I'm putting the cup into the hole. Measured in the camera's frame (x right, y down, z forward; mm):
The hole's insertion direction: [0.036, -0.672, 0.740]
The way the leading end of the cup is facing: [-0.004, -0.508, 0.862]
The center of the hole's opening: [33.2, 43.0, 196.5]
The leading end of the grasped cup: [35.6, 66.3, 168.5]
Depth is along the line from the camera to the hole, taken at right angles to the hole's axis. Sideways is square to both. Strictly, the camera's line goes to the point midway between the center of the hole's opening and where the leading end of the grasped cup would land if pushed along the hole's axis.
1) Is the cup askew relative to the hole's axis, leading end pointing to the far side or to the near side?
far side
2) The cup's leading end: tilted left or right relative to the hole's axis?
left
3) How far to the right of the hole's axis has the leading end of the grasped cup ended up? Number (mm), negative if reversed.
3.9
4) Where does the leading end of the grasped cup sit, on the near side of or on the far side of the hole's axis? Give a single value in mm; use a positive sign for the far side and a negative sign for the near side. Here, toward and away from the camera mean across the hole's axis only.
-0.9
